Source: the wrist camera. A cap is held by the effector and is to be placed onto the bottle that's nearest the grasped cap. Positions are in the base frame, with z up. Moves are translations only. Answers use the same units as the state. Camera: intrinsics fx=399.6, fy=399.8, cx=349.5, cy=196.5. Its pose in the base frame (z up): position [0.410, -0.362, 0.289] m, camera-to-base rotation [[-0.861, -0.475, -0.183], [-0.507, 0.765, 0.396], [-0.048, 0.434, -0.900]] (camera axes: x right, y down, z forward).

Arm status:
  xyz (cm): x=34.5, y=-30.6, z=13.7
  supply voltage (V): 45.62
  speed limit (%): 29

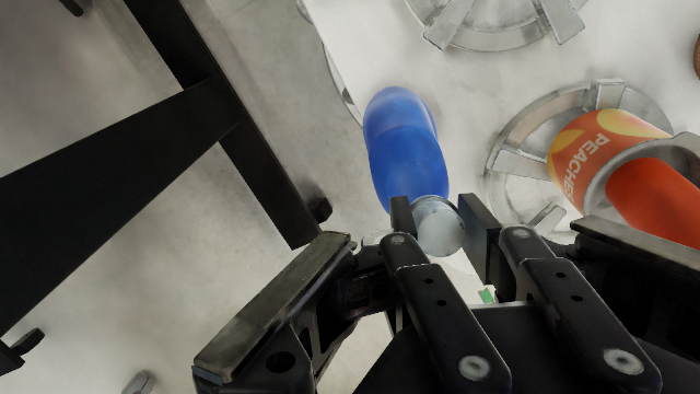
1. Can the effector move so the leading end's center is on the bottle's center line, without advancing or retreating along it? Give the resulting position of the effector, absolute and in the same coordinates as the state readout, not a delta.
x=34.8, y=-30.4, z=13.7

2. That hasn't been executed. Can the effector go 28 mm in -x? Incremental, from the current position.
x=-2.8, y=0.0, z=0.0
